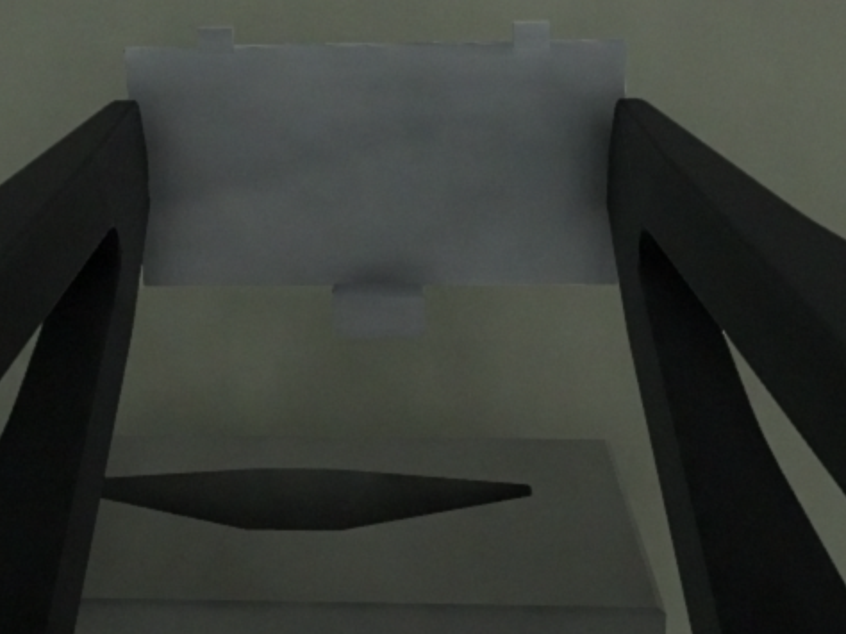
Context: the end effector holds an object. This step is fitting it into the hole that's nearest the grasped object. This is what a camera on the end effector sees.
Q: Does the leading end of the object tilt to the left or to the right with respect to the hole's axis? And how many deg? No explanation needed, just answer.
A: 0 degrees

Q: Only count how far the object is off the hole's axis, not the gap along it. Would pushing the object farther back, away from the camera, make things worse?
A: No

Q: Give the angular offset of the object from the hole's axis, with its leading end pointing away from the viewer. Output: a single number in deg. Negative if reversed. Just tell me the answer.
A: 1

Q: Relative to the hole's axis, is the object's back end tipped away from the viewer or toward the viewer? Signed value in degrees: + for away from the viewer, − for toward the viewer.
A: -1

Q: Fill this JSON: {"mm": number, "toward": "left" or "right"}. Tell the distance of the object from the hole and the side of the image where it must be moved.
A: {"mm": 11.3, "toward": "left"}

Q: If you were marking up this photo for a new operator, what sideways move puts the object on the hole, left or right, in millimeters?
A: Left, 11.3 mm
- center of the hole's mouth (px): (295, 498)
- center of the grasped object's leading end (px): (379, 327)
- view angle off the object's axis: 56 degrees
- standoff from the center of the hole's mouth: 29.2 mm
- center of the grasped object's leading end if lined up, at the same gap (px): (287, 303)
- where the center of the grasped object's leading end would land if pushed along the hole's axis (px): (382, 530)
